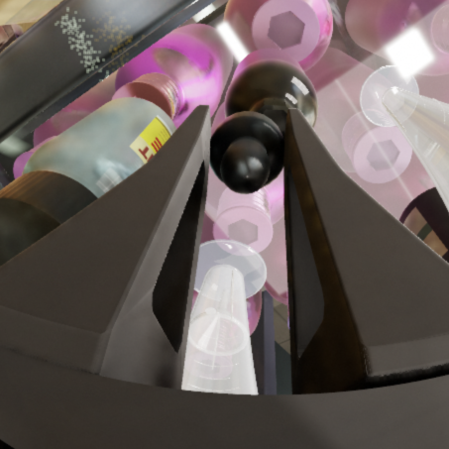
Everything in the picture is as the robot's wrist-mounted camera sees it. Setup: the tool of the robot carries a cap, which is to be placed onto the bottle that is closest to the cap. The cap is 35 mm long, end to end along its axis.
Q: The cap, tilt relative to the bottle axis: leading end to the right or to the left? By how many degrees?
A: 0°
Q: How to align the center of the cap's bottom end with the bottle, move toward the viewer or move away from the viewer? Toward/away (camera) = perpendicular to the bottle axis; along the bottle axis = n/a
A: Toward
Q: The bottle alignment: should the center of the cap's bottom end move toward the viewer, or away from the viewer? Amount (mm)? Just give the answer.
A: Toward, 3.9 mm
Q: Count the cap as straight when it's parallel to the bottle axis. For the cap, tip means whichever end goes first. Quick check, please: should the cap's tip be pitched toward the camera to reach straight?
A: Yes
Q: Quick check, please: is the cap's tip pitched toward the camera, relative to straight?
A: No
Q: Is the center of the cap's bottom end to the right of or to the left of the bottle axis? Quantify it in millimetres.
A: Left, 8.0 mm
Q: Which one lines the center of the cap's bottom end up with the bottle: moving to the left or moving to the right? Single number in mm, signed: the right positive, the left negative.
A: +8.0
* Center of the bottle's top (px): (273, 129)
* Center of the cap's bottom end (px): (247, 145)
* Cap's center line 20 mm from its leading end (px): (246, 161)
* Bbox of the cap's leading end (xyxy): [212, 110, 283, 179]
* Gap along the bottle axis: 4.0 mm
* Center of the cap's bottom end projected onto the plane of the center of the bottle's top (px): (248, 141)
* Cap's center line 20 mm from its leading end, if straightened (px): (245, 171)
